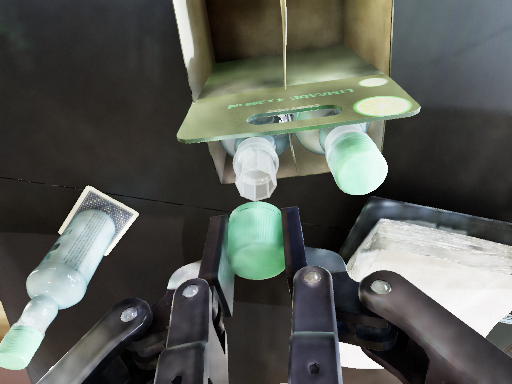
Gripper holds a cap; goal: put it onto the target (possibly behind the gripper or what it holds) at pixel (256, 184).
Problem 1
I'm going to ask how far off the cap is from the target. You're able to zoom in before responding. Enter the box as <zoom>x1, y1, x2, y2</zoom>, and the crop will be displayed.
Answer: <zoom>190, 150, 330, 290</zoom>
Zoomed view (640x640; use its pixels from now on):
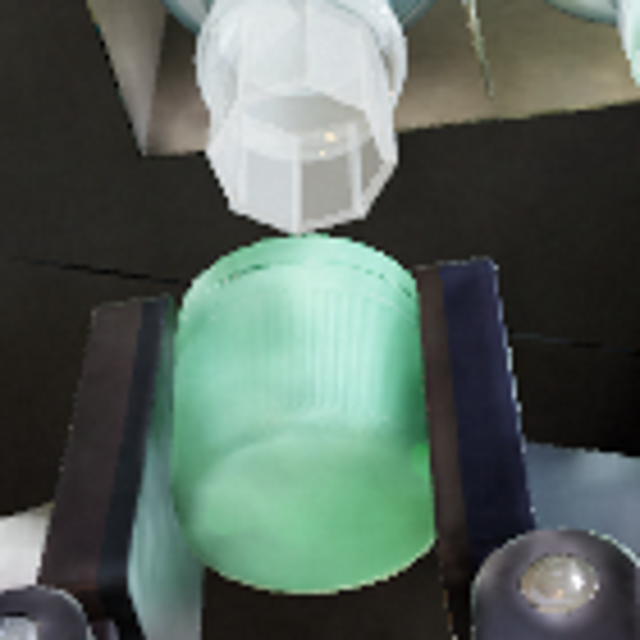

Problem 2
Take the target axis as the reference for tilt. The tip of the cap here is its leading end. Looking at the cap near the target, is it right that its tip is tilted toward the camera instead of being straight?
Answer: Yes

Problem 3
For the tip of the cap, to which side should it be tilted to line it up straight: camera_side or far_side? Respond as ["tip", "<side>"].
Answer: ["tip", "far_side"]

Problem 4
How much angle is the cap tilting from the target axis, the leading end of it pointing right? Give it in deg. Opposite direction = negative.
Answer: -1

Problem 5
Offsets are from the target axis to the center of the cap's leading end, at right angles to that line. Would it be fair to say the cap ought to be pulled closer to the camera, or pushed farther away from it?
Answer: pulled

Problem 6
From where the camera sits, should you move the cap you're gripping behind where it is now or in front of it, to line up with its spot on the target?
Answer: In front

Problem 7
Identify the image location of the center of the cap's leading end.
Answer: [304, 328]

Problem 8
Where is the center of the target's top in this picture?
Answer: [302, 157]

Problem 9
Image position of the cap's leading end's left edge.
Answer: [177, 332]

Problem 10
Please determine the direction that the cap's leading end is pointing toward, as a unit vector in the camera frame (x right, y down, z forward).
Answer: [-0.03, -0.64, 0.77]

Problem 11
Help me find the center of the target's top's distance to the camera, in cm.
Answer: 16.0 cm

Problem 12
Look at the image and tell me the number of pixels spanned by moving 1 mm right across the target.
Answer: 9.2

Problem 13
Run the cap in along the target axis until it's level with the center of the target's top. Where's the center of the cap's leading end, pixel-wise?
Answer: [302, 200]
